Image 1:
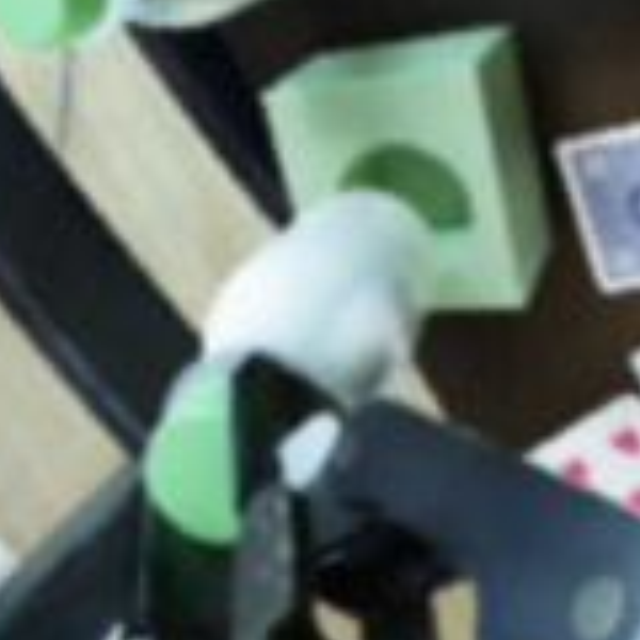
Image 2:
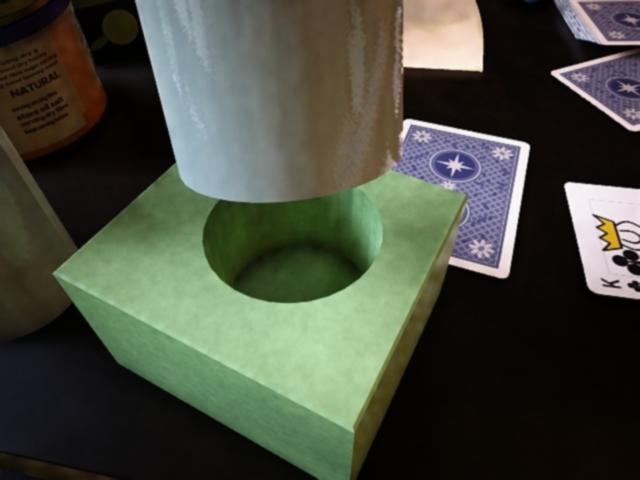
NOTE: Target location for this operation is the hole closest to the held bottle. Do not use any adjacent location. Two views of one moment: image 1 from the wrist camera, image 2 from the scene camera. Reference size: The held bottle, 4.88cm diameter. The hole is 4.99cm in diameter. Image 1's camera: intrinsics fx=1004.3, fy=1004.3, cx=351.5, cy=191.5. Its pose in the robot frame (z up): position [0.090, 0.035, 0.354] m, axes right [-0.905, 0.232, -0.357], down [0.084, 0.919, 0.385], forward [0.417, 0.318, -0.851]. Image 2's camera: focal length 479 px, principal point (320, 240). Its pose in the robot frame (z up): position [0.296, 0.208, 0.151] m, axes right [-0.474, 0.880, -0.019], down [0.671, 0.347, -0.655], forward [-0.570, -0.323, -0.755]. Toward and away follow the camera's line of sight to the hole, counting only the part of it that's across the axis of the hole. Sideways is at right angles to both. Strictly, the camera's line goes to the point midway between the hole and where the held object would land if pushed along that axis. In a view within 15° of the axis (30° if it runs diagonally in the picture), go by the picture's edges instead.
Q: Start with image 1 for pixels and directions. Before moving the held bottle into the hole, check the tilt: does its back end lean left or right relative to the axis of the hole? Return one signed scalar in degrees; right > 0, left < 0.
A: 1

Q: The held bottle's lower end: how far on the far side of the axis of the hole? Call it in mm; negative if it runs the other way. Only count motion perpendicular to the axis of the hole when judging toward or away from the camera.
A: 6.4

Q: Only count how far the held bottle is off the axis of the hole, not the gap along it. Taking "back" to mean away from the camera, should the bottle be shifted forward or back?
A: forward

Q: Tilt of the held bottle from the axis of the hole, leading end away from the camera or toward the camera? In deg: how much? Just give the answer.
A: 19° away

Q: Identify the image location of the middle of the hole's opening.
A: (403, 211)

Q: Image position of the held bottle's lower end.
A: (363, 263)

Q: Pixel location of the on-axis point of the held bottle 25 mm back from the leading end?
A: (350, 282)

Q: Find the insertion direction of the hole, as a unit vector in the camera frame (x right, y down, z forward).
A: [0.36, -0.38, 0.85]

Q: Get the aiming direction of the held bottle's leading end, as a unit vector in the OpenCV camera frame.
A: [0.17, -0.15, 0.97]

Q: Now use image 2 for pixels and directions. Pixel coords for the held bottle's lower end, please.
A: (291, 153)

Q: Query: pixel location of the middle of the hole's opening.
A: (292, 227)

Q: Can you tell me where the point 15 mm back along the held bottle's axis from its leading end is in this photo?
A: (282, 84)

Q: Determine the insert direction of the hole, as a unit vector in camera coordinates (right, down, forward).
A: [0.02, 0.65, 0.76]

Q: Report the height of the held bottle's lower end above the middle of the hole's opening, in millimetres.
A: 31.3

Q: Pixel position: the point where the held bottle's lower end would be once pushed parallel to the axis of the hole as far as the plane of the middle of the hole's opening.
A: (298, 244)

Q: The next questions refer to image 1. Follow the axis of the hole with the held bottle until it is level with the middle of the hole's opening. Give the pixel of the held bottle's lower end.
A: (394, 224)

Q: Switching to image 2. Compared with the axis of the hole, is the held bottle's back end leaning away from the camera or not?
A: Yes

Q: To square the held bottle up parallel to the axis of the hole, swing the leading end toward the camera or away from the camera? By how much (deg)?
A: 19° away
